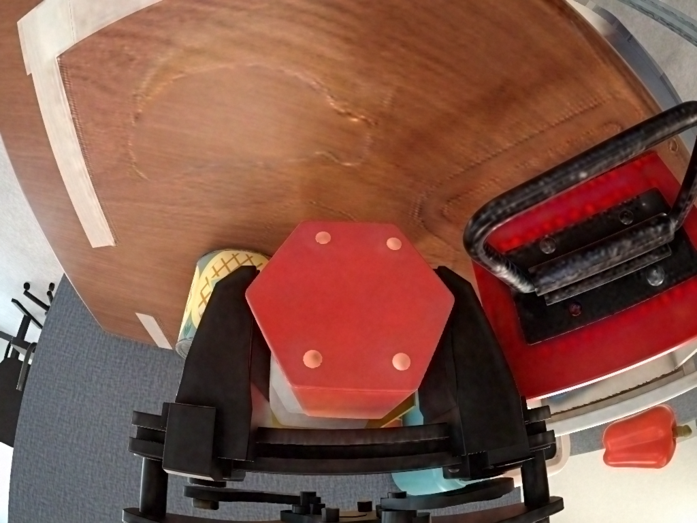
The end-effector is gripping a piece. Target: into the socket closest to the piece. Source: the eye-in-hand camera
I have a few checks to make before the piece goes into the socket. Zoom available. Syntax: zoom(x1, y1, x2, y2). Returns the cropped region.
zoom(170, 213, 480, 523)
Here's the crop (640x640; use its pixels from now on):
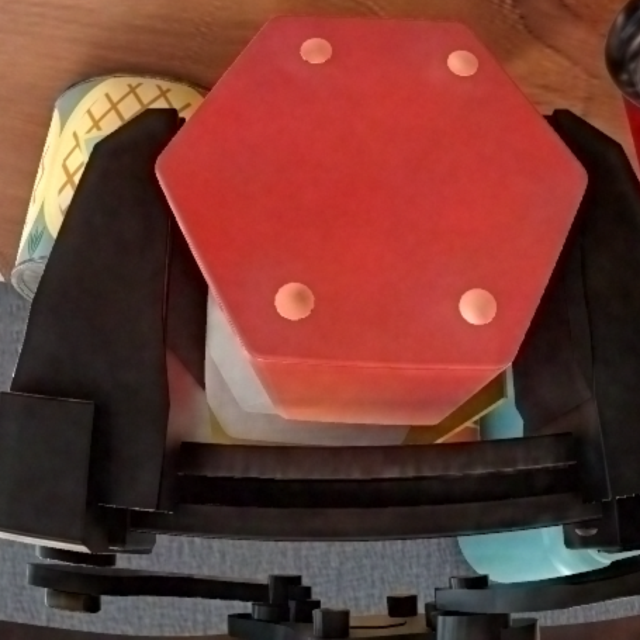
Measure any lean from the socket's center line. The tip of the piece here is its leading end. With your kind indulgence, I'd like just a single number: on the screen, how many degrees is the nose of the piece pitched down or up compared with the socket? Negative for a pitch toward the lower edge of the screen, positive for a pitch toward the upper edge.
-13°
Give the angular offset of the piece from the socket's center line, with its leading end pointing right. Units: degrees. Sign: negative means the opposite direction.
-10
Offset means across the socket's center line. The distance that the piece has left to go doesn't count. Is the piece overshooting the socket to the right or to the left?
right
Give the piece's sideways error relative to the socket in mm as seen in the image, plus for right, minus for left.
+9.0 mm
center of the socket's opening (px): [308, 299]
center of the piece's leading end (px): [358, 298]
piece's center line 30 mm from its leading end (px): [370, 213]
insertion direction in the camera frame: [0.11, 0.35, 0.93]
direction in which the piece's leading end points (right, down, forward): [-0.06, 0.56, 0.83]
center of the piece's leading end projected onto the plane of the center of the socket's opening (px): [365, 302]
